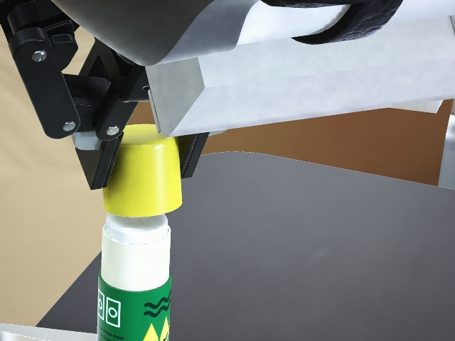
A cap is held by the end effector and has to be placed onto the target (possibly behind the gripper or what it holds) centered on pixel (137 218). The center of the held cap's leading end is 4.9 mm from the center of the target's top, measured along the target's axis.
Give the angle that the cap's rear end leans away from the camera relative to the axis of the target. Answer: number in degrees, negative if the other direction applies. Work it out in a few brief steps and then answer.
Bottom at (142, 205)
20 mm back along its center line: (139, 156)
If it were straight, that would be at (144, 159)
The difference has a component of 3.3 px farther from the camera
At about 1.08 px/mm, that's 3.3 / 1.08 = 3.1 mm
Its rear end leans asin(3.1 / 20) = 9° that way, so its bottom points closer to the camera
Answer: 9

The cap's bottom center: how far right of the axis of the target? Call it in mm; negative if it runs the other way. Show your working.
Bottom at (142, 205), target at (137, 218)
Gap along the axis ≈ 4.9 mm
Pushed straight on, it lands at (142, 216)
Its miss has a component of 5.3 px right
Scale that way ≈ 2.52 px/mm
Offset = 5.3 / 2.52 = 2.1 mm
Answer: 2.1

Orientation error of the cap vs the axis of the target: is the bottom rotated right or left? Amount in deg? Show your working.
Bottom at (142, 205)
20 mm back along its center line: (139, 156)
If it were straight, that would be at (144, 159)
The difference has a component of 4.9 px left
At about 2.55 px/mm, that's 4.9 / 2.55 = 1.9 mm
Its rear end leans asin(1.9 / 20) = 5° that way, so its bottom points right
Answer: 5 deg right

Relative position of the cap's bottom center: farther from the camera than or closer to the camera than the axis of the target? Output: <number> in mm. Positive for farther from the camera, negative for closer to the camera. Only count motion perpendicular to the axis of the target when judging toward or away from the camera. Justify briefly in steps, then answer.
Bottom at (142, 205), target at (137, 218)
Gap along the axis ≈ 4.9 mm
Pushed straight on, it lands at (142, 216)
Its miss has a component of 2.1 px farther from the camera
Scale that way ≈ 1.14 px/mm
Offset = 2.1 / 1.14 = 1.8 mm
Answer: 1.8

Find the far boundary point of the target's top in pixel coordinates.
(137, 204)

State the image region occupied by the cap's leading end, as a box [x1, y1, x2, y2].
[103, 193, 182, 217]

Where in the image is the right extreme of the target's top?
(168, 219)

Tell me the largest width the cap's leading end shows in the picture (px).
79

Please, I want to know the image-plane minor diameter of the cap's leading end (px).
24
